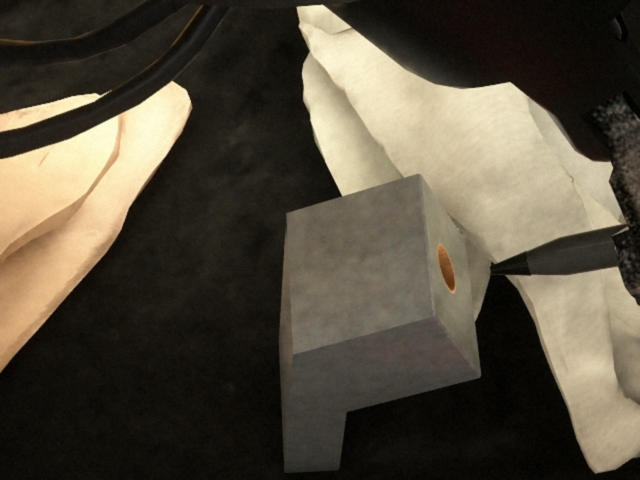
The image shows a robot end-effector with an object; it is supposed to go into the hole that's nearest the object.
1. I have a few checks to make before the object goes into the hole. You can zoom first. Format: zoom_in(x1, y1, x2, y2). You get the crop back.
zoom_in(380, 130, 640, 390)
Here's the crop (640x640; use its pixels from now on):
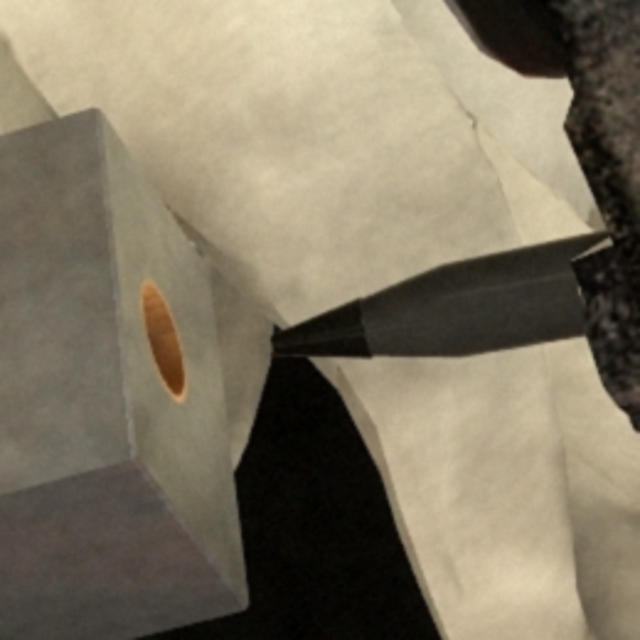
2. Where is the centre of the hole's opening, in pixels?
(163, 340)
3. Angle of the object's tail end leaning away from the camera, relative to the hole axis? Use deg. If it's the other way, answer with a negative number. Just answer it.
7
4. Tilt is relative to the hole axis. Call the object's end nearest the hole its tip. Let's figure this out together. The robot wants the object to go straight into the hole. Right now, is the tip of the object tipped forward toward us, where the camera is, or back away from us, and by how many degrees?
Forward toward us, 7 degrees.
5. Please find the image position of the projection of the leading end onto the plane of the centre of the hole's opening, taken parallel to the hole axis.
(185, 369)
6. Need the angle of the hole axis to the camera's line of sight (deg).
76 deg
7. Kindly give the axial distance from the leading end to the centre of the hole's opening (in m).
0.0097 m
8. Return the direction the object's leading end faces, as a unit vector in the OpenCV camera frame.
[-0.96, 0.19, 0.20]
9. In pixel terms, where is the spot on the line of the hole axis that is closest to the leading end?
(251, 315)
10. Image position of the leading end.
(272, 345)
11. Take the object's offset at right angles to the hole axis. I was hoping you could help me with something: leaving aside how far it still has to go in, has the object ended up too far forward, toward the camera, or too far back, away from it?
back
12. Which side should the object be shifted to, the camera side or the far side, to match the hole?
The camera side, 5.7 mm.
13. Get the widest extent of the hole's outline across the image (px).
115 px
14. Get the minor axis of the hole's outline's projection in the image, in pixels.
28 px
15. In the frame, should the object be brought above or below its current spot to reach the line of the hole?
Above
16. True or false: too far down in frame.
True
